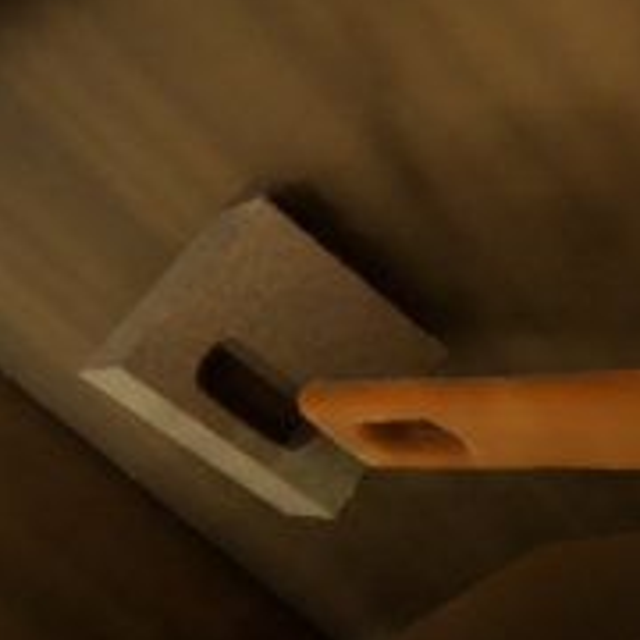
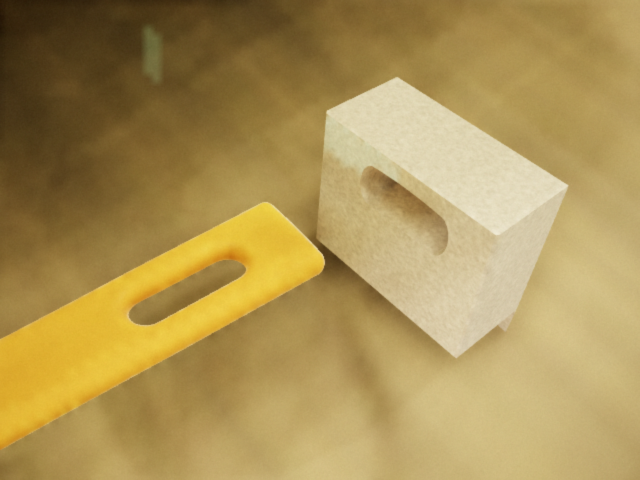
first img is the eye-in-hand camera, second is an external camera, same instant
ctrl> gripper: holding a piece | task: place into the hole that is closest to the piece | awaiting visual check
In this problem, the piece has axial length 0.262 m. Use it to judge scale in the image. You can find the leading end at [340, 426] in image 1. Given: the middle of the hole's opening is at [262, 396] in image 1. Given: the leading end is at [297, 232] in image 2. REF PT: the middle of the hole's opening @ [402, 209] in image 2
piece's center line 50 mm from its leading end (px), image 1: [497, 427]
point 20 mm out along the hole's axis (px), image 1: [304, 393]
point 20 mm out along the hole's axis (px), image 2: [340, 247]
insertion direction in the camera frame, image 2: [0.75, -0.45, 0.49]
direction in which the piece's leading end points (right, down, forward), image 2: [0.79, -0.42, 0.45]
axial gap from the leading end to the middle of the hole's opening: 26.4 mm
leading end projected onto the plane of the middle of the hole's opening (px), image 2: [381, 183]
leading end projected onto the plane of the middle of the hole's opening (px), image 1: [282, 428]
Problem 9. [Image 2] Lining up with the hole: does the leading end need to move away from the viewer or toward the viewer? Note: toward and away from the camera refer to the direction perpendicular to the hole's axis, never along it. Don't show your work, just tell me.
toward
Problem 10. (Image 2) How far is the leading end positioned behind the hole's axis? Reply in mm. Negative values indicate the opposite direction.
1.9
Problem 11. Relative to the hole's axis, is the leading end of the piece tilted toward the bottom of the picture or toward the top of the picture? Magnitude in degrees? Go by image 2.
down, 2°
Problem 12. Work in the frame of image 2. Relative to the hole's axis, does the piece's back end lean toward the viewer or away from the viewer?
away
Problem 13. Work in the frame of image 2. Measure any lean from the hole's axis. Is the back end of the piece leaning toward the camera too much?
No
